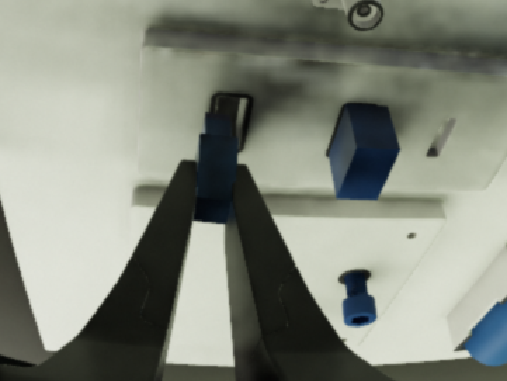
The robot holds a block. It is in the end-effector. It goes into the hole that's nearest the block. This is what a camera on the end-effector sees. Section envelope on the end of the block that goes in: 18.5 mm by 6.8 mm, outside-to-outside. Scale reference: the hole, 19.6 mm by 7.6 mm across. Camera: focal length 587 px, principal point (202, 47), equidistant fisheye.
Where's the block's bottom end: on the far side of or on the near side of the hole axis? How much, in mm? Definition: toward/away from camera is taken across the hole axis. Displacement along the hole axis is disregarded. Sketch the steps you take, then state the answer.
Leading end at (212, 137), hole at (228, 124)
Gap along the axis ≈ 2.1 mm
Pushed straight in, it lands at (212, 132)
Its miss has a component of 7.7 px to the far side
Scale that way ≈ 2.53 px/mm
Offset = 7.7 / 2.53 = 3.0 mm
Answer: Far side, 3.0 mm
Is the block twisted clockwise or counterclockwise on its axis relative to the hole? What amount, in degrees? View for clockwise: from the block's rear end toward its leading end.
Clockwise, 3°
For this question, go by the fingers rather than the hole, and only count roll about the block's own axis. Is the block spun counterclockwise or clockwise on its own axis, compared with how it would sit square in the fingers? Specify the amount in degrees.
Clockwise, 3°
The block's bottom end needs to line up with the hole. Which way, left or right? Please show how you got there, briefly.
Leading end at (212, 137), hole at (228, 124)
Gap along the axis ≈ 2.1 mm
Pushed straight in, it lands at (212, 132)
Its miss has a component of 15.6 px left
Scale that way ≈ 3.62 px/mm
Offset = 15.6 / 3.62 = 4.3 mm
Answer: Right
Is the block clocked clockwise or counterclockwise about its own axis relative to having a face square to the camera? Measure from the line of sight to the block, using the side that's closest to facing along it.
Clockwise
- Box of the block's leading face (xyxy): [195, 111, 230, 161]
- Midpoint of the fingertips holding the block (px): (208, 173)
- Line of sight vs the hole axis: 45°
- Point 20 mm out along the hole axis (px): (229, 180)
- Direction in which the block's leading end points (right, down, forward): [0.01, -0.59, 0.81]
